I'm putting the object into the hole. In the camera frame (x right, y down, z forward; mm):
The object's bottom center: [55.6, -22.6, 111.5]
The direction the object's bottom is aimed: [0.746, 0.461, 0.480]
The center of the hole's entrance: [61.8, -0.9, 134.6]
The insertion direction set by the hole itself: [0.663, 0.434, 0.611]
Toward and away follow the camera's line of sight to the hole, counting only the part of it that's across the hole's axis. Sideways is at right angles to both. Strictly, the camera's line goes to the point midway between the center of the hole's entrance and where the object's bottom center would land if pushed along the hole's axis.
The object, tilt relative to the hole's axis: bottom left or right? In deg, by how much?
right, 6°
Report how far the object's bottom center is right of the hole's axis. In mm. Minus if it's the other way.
16.8
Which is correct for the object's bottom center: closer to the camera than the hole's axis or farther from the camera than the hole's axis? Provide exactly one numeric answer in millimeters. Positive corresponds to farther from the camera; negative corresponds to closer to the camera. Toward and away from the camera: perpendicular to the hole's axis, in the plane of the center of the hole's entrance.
0.7
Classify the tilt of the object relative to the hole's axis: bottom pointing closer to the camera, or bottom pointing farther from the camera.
closer
